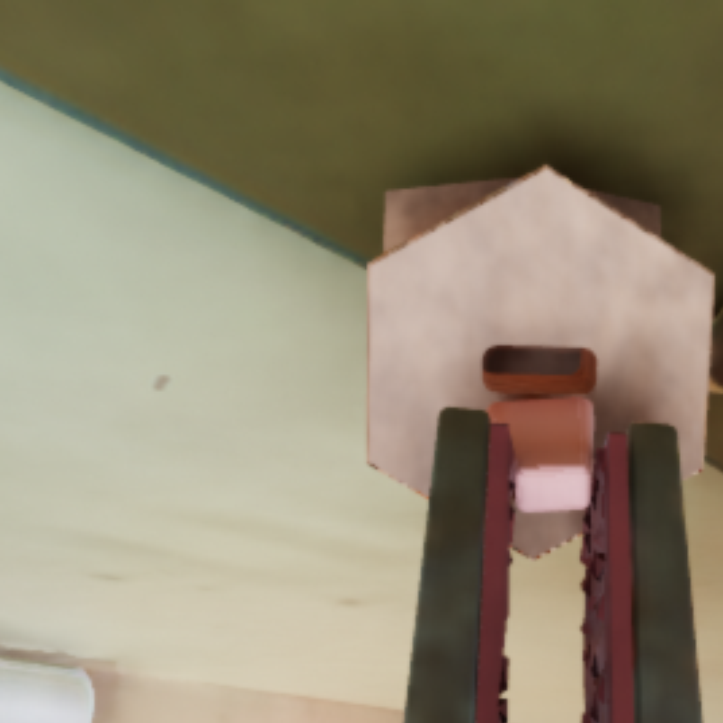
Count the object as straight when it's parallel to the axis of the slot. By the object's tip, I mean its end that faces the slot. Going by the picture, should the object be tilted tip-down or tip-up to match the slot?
tip-down
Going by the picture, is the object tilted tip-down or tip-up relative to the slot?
tip-up
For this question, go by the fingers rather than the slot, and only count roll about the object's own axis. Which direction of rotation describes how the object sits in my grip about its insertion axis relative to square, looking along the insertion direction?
Counterclockwise
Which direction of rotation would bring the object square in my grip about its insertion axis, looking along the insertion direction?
Clockwise
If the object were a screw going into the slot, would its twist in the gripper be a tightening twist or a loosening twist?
It would be a loosening twist of 8.0 degrees.
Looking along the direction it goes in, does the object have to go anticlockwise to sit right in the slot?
No
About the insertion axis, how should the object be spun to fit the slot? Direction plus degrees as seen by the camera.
CW 4.8°
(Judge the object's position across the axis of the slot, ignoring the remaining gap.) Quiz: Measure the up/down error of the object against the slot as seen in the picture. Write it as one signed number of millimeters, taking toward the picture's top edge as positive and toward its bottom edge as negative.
-5.7 mm
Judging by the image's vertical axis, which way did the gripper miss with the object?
Down
